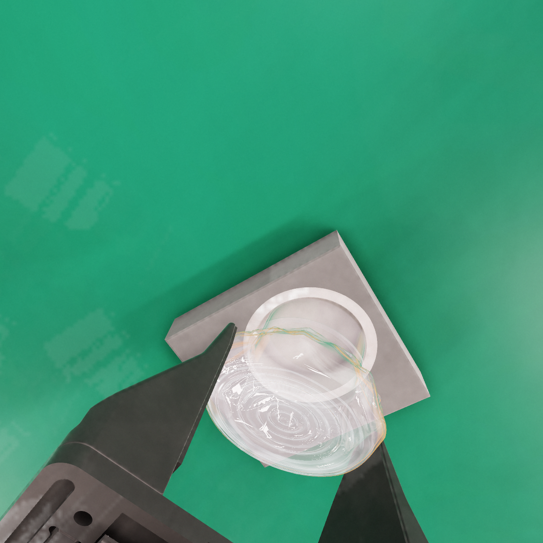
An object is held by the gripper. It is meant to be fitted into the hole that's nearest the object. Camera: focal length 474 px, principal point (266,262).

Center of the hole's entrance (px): (309,347)
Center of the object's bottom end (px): (314,338)
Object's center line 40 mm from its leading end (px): (285,417)
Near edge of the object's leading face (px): (309,297)
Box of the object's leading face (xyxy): [265, 297, 365, 374]
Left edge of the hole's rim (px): (253,349)
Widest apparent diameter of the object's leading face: 104 px
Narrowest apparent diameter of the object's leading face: 72 px
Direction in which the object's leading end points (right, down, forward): [0.32, -0.56, 0.77]
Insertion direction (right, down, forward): [0.06, -0.37, 0.93]
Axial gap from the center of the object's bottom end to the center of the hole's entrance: 9.5 mm
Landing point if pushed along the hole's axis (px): (313,326)
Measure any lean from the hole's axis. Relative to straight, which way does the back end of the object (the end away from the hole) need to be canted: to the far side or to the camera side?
Camera side
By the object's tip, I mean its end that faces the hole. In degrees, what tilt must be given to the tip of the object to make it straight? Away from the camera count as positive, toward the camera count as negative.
+12.5°
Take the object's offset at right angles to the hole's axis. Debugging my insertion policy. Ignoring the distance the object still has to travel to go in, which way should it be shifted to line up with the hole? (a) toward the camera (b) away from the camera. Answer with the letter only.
b
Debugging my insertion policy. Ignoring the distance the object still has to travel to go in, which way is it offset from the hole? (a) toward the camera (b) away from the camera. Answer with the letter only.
a
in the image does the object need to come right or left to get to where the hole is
left
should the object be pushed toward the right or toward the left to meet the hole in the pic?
toward the left
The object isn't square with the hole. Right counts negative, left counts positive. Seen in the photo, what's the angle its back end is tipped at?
16.4°
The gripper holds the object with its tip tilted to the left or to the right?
The tip is tilted to the right.
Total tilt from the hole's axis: 20.5 deg
